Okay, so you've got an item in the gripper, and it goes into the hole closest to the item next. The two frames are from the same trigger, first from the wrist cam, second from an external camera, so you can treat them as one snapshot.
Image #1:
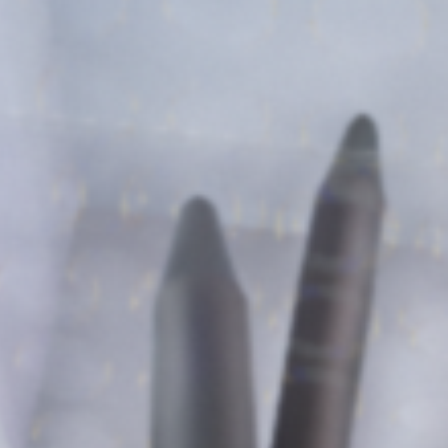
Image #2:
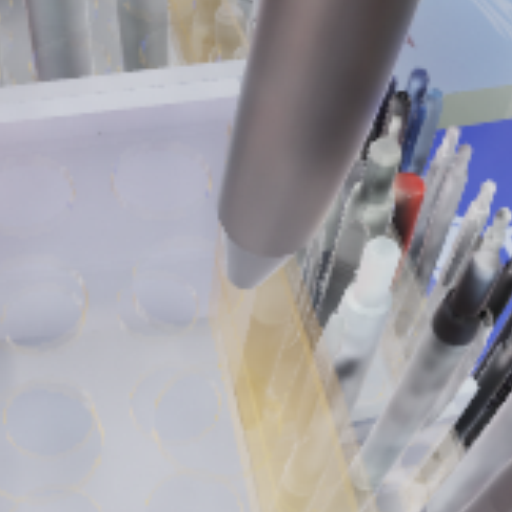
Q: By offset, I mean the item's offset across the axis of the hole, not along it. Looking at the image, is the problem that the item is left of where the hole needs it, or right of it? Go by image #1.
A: It's right of it.

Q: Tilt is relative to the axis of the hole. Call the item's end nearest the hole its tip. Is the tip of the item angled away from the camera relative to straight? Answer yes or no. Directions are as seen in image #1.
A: yes

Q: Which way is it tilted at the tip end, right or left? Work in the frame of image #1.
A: left

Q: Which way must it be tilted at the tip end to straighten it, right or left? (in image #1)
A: right

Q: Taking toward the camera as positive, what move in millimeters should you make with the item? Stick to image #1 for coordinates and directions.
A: -5.7 mm
